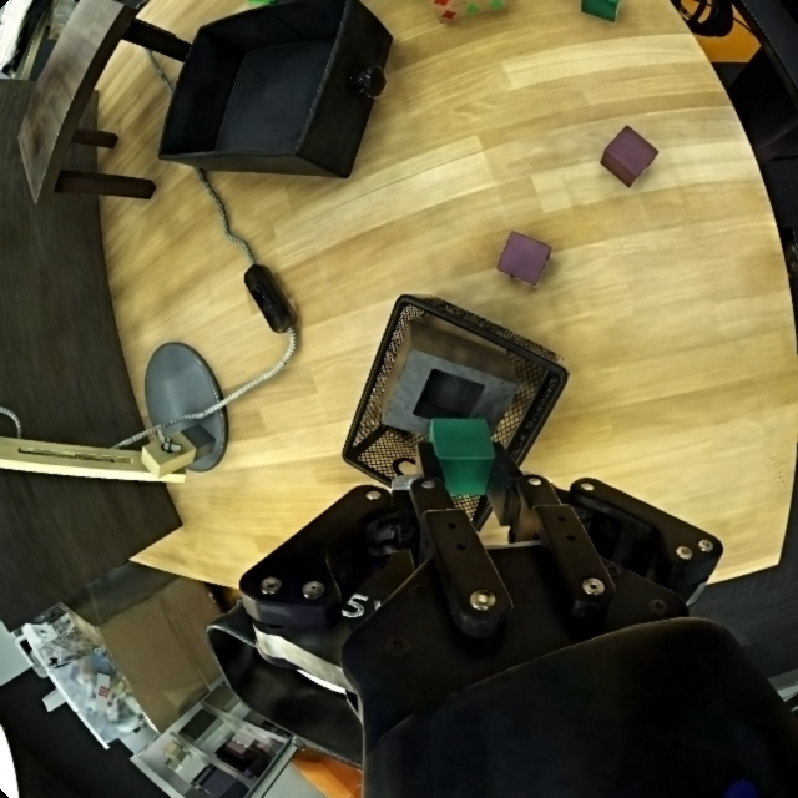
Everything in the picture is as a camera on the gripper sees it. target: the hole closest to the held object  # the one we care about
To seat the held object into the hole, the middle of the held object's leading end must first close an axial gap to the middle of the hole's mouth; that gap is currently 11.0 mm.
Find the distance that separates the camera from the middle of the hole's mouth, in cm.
18.4 cm
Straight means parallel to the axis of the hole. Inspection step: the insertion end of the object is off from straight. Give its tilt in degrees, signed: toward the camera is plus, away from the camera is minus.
6°
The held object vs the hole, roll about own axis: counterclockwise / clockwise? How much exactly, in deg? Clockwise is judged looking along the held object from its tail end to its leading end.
Counterclockwise, 17 deg
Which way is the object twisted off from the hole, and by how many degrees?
Counterclockwise, 17°
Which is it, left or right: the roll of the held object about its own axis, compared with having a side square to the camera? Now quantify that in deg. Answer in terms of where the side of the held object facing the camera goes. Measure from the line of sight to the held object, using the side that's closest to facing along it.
Right, 15 deg
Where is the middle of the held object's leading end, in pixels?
(455, 437)
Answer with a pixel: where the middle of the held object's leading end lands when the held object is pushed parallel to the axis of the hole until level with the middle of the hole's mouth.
(453, 424)
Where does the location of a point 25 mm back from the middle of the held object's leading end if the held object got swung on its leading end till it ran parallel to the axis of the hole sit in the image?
(461, 473)
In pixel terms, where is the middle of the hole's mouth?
(448, 400)
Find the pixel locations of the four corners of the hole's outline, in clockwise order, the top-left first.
(432, 367), (486, 385), (462, 429), (411, 414)
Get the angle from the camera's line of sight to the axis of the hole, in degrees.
33 deg
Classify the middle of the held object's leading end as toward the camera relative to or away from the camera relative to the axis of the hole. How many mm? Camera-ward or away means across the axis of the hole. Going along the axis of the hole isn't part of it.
Away, 14.5 mm
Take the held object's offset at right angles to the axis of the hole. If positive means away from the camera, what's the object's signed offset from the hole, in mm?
+14.5 mm
